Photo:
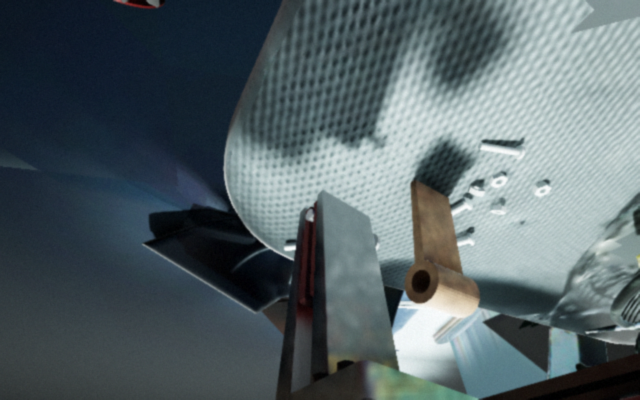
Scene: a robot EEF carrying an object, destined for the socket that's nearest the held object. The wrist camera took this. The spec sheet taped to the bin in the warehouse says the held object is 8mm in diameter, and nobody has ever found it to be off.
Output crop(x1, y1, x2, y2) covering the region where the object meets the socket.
crop(340, 200, 450, 310)
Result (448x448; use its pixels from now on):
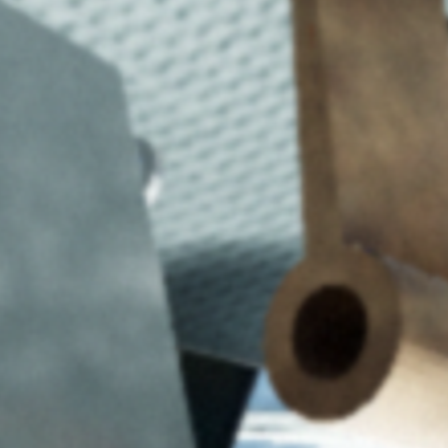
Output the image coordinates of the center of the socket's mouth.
[328, 331]
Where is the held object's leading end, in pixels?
[146, 181]
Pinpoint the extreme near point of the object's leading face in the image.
[169, 189]
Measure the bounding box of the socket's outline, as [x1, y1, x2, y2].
[291, 284, 368, 380]
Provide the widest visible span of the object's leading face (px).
75 px
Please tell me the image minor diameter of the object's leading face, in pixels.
48 px
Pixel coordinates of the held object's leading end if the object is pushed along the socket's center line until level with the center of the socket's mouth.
[293, 241]
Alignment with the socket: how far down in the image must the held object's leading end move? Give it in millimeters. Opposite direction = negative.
8
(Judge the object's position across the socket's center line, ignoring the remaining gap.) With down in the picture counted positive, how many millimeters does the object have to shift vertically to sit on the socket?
8 mm
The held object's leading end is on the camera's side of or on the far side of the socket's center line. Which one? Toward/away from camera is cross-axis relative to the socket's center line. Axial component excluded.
Far side
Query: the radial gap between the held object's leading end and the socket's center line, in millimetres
12 mm
